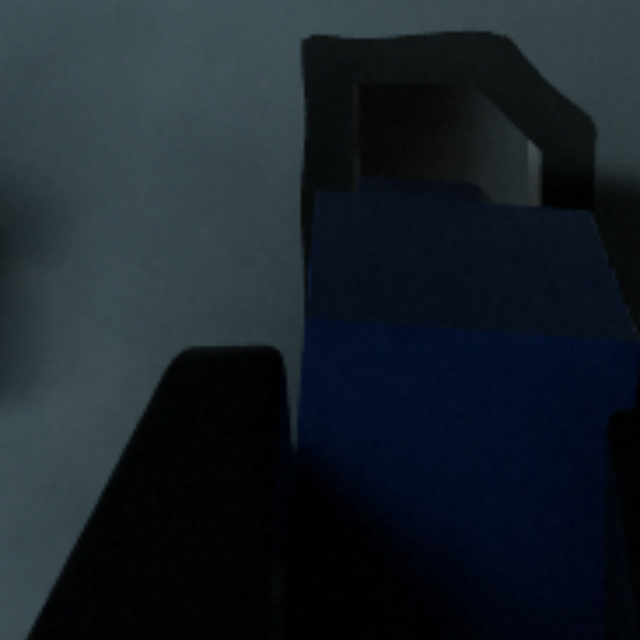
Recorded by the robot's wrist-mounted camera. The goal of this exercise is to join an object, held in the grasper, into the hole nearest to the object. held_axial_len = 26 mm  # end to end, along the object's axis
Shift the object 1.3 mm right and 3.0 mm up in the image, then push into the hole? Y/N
No. Swing the object's tail end 8 degrees up in the image, pivoting on its leading end. Then make that move, and slide it straight in.
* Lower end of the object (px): [425, 338]
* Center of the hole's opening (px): [447, 255]
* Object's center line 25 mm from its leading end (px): [437, 581]
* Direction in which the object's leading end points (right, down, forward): [-0.05, -0.26, 0.97]
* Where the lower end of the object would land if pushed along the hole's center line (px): [424, 310]
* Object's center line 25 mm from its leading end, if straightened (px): [434, 498]
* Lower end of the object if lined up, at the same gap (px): [450, 280]
